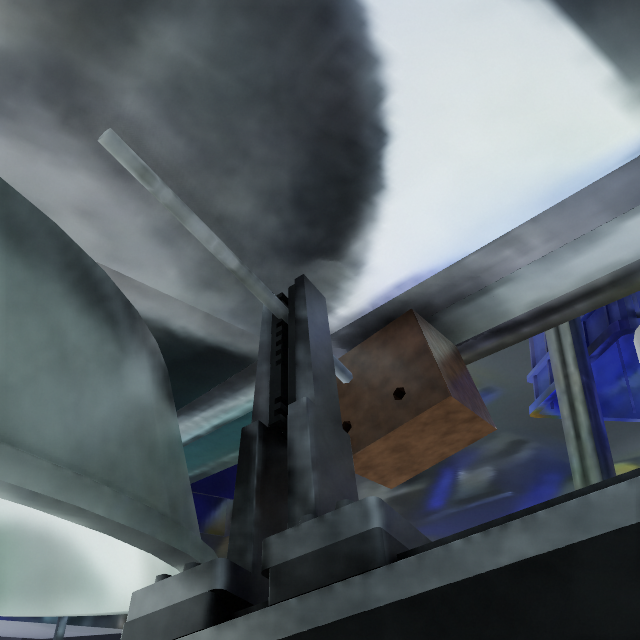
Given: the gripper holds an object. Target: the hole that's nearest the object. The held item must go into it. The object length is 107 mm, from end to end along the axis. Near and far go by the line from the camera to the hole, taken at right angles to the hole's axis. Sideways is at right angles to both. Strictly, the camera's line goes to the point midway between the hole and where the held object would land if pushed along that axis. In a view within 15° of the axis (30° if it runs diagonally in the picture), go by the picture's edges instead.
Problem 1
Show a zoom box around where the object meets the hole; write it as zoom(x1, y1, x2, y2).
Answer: zoom(320, 350, 420, 450)
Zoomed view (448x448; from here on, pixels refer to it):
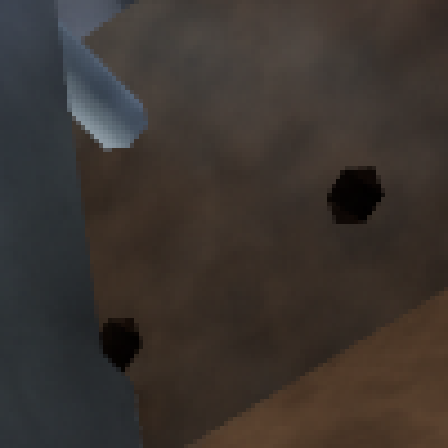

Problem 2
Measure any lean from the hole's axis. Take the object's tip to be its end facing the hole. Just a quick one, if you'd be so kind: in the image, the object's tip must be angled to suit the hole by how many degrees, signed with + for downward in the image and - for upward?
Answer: -10°

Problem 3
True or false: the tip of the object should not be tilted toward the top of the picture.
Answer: False

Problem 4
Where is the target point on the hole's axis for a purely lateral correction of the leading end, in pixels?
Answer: (200, 95)

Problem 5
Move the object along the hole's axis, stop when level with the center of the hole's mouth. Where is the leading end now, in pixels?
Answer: (281, 223)

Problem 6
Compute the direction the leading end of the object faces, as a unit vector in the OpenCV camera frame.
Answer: [0.57, 0.60, 0.56]

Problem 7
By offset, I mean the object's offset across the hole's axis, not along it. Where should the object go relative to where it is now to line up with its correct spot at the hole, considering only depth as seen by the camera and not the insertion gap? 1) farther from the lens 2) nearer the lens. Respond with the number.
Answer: 2

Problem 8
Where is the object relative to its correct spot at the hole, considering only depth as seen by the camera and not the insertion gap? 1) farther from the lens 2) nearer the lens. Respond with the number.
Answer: 1

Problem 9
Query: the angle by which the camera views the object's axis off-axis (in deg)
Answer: 50

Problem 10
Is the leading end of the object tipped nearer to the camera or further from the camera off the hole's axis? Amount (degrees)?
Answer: 6° nearer

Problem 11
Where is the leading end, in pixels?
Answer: (124, 126)

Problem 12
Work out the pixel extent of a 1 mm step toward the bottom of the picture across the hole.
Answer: 12.5

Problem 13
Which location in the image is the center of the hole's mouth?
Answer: (354, 195)
